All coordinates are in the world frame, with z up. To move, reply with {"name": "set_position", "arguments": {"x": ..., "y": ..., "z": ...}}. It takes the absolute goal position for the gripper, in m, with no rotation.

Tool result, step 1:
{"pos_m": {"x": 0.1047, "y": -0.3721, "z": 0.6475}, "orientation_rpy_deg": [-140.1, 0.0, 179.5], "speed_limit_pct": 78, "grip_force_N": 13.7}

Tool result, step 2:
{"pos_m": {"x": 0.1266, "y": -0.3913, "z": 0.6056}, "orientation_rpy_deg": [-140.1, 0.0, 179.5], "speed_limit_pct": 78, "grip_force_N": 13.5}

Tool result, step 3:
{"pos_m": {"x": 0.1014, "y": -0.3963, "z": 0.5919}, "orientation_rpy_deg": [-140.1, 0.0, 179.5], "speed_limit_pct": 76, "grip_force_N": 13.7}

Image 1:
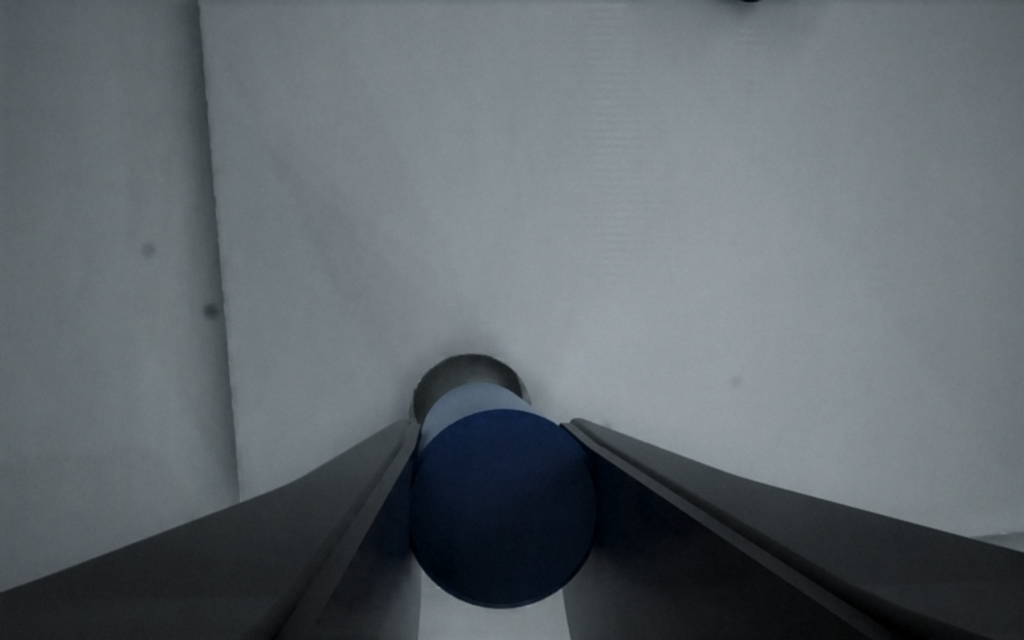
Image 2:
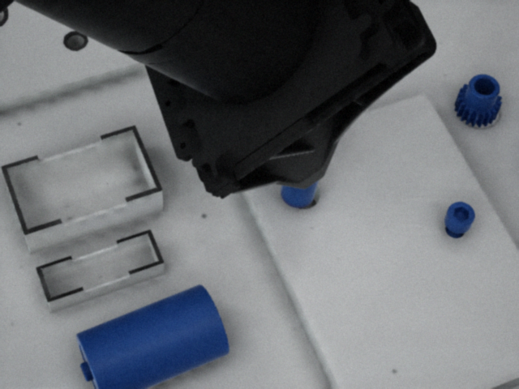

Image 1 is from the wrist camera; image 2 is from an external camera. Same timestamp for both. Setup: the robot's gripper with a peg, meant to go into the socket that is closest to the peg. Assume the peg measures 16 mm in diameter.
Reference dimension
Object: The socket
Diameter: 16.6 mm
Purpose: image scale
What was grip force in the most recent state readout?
13.7 N
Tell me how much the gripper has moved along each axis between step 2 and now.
{"x": -0.0252, "y": -0.0050, "z": -0.0137}
